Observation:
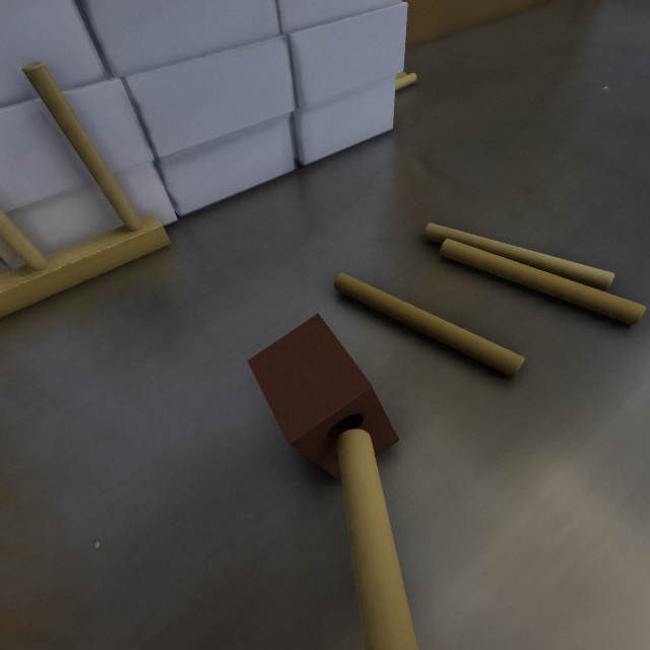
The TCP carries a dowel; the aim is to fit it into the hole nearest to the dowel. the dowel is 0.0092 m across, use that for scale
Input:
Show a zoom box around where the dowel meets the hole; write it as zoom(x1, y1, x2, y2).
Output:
zoom(260, 360, 490, 590)
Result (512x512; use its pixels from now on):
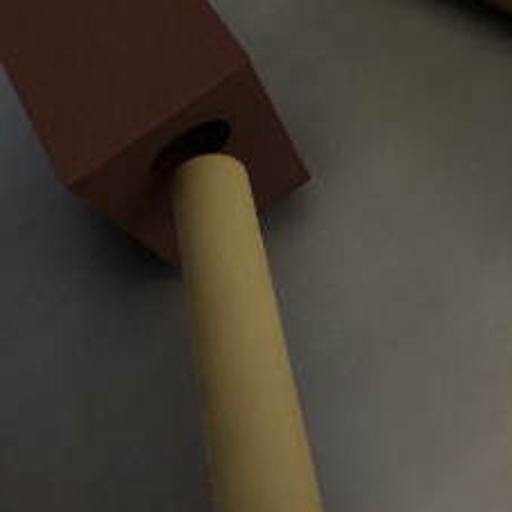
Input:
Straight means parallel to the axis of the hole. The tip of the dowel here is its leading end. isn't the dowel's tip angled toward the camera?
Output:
no
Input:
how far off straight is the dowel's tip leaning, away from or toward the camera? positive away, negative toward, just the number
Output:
+15°
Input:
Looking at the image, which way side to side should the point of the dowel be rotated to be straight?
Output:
Left
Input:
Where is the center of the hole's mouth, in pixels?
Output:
[190, 152]
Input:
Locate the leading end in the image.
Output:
[207, 174]
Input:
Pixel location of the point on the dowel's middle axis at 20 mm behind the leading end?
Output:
[238, 345]
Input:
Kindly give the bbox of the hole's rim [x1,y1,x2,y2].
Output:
[148, 120, 230, 182]
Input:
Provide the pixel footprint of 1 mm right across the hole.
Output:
8.3
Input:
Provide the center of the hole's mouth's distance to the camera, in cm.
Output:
10.4 cm
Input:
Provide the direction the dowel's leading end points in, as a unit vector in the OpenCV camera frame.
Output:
[-0.10, -0.62, 0.78]
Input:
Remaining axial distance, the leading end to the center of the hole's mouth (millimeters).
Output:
3.6 mm
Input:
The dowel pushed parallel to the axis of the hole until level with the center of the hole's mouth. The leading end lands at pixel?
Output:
[192, 150]
